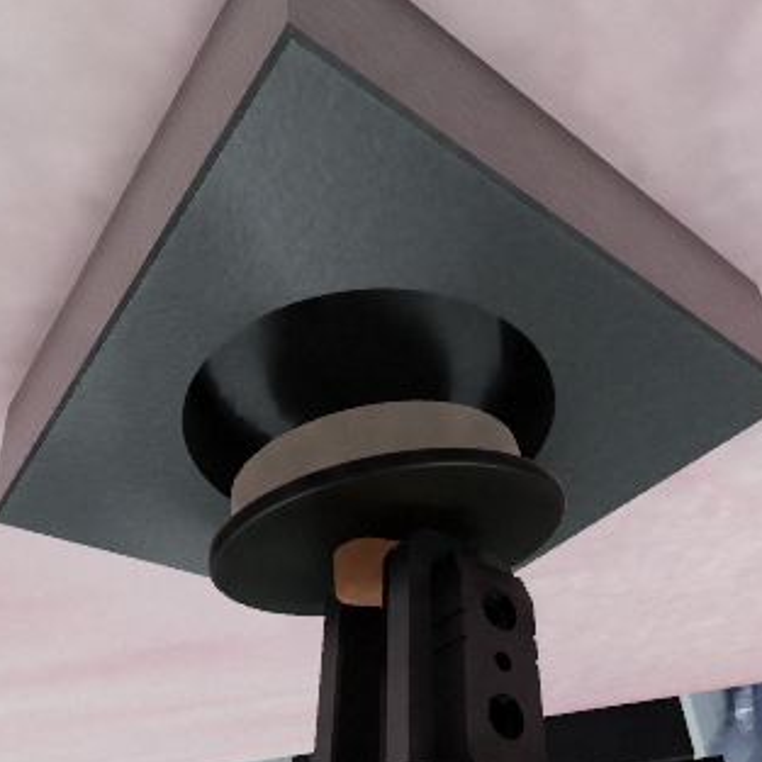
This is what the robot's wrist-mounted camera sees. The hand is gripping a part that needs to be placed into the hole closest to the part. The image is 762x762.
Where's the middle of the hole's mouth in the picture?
(371, 434)

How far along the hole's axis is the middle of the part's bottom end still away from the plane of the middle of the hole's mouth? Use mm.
4.5 mm

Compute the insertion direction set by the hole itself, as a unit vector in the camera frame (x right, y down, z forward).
[-0.09, -0.87, 0.49]

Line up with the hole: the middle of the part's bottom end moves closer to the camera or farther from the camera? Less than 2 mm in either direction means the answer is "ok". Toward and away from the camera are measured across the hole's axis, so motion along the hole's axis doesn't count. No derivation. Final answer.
closer

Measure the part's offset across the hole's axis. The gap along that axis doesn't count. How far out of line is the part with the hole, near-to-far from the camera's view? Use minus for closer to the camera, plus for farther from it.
+7.0 mm

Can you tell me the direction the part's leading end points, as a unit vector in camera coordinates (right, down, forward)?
[-0.19, -0.92, 0.35]

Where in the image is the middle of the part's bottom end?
(375, 480)

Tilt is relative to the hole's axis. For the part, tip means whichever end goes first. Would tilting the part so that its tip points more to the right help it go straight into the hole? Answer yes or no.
yes

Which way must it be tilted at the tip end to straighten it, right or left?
right

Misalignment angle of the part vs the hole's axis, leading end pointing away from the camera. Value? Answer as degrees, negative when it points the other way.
-9

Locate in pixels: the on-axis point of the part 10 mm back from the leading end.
(386, 533)

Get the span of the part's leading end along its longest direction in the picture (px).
290 px

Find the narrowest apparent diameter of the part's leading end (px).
135 px

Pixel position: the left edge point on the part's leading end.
(233, 507)

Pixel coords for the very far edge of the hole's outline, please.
(381, 531)

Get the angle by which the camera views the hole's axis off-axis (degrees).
51 degrees
